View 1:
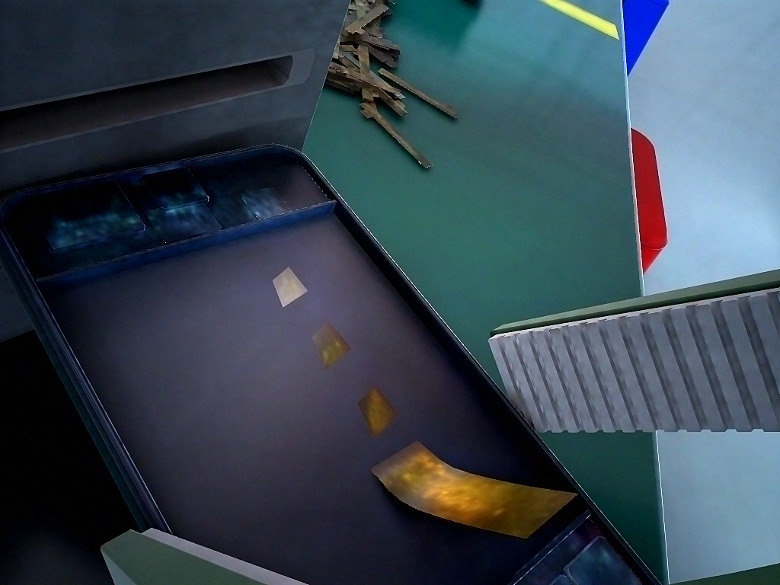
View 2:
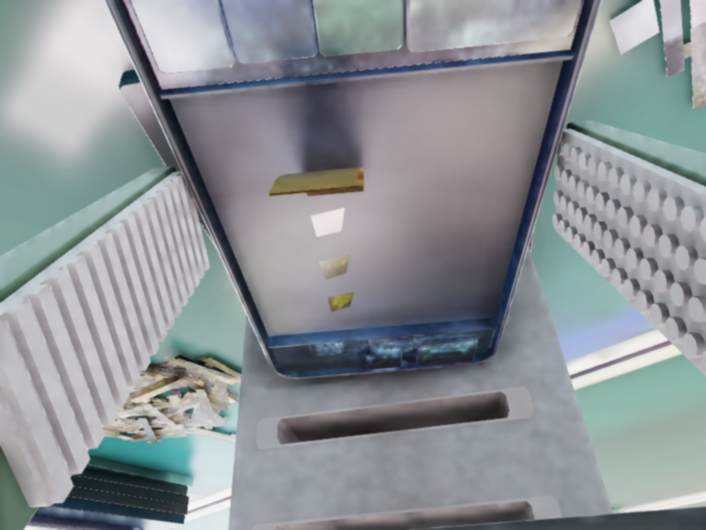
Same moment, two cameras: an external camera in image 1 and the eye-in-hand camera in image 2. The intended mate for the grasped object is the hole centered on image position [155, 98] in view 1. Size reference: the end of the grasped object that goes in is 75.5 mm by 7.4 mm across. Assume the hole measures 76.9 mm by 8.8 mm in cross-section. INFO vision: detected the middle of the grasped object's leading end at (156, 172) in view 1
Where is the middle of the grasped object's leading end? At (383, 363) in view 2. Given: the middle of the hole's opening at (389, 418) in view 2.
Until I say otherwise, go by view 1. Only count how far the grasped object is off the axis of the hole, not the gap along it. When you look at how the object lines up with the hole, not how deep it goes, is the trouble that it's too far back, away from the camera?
Yes
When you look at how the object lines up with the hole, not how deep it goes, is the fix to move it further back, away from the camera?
No
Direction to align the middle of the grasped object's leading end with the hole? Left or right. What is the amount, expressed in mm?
10.8 mm right
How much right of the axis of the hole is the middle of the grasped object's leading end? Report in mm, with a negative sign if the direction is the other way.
-10.8
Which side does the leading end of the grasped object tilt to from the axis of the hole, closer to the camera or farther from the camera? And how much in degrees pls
4° farther
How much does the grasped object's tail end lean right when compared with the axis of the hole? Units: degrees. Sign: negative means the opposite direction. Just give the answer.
-5
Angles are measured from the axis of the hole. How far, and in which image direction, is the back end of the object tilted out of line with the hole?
5° to the left
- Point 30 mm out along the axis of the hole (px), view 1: (240, 189)
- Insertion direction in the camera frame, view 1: [-0.67, -0.69, 0.27]
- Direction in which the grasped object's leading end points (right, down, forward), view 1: [-0.59, -0.73, 0.35]
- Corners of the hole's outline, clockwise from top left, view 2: (277, 419), (504, 391), (511, 417), (276, 444)
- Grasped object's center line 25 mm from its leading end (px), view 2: (381, 327)
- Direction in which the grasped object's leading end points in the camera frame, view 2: [0.08, 0.59, 0.80]
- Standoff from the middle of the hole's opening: 3.7 mm
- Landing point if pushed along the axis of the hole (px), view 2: (385, 368)
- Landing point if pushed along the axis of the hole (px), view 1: (147, 162)
